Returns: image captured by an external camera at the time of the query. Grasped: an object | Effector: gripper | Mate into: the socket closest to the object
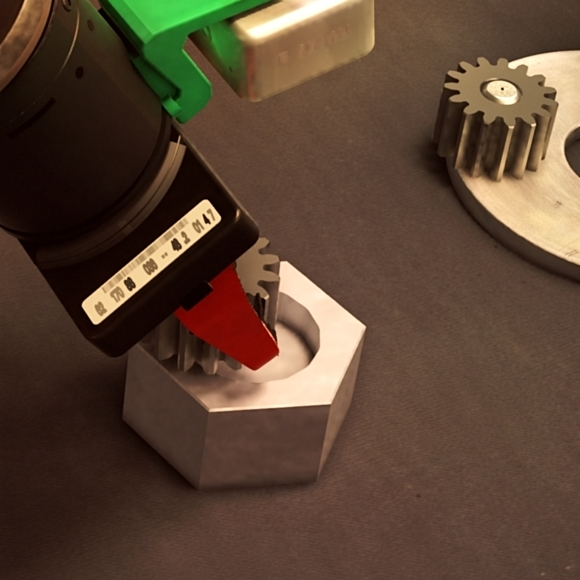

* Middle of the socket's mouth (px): (249, 332)
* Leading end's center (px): (205, 324)
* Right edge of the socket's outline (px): (321, 341)
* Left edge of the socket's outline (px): (178, 322)
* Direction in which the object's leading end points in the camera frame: [-0.08, 0.72, 0.69]
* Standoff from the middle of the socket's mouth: 4.9 mm
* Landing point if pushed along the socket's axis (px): (204, 336)
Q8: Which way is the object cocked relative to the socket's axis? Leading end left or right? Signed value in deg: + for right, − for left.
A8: 2
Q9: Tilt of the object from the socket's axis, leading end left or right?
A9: Right
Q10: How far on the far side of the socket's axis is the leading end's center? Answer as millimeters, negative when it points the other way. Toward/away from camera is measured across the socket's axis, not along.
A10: -4.7
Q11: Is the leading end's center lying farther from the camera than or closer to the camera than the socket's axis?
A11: Closer
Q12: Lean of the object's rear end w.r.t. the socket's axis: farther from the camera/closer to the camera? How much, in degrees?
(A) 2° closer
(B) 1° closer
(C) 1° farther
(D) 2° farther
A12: A
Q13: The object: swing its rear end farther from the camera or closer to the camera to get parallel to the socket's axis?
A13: Farther
